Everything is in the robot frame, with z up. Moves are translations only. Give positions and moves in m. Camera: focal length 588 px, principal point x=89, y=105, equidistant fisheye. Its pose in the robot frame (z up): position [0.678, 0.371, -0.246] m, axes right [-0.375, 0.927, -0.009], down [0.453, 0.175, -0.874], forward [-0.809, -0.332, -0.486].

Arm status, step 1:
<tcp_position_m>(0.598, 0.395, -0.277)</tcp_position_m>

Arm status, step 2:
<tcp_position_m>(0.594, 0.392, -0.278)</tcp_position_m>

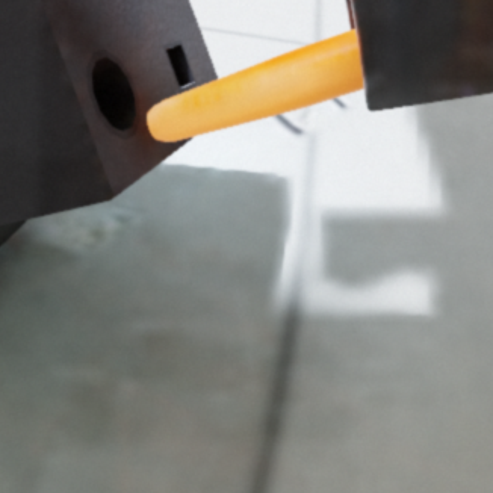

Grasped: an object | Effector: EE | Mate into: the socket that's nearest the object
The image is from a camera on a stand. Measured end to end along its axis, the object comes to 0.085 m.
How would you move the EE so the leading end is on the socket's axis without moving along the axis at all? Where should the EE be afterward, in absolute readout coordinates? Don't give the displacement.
(0.598, 0.388, -0.271)

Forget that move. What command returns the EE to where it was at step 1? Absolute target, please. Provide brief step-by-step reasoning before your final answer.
Now at (0.594, 0.392, -0.278)
Move by (0.004, 0.003, 0.001)
x: 0.594 + 0.004 = 0.598
y: 0.392 + 0.003 = 0.395
z: -0.278 + 0.001 = -0.277
So: (0.598, 0.395, -0.277)
